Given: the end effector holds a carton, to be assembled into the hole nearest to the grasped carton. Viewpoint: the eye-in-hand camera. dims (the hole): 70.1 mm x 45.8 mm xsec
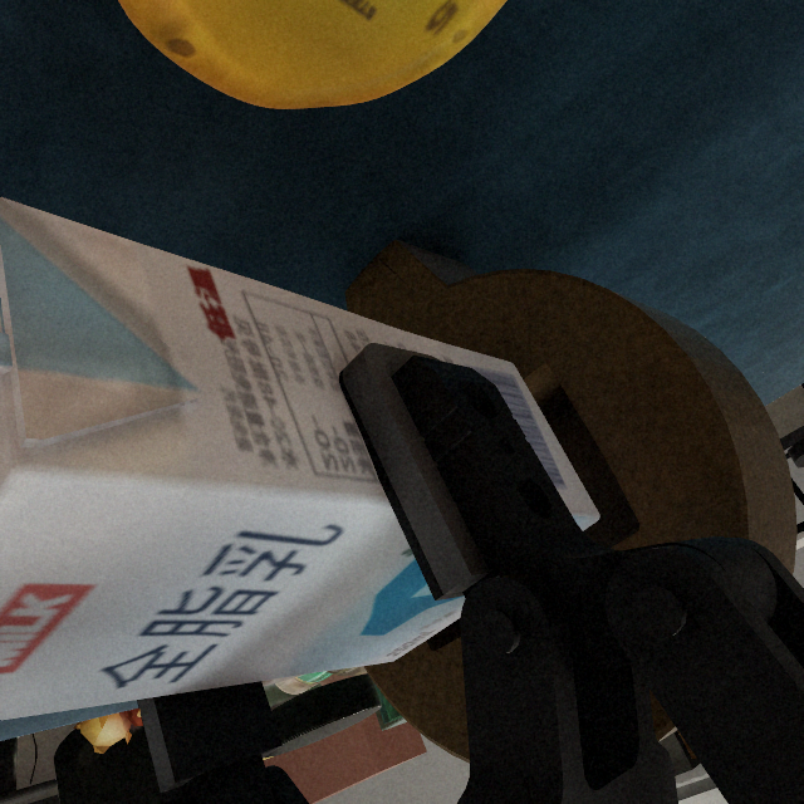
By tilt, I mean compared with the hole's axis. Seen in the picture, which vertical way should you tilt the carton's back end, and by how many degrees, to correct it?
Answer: Down, 4°
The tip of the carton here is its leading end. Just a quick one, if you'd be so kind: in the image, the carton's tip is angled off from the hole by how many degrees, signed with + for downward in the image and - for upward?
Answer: +4°
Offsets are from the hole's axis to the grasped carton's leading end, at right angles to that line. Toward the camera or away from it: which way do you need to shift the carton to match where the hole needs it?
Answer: Away
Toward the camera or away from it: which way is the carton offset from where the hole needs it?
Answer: Toward
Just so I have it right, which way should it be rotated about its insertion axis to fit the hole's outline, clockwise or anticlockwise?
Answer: Clockwise
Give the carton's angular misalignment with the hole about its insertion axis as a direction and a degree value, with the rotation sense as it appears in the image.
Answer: anticlockwise 3 deg
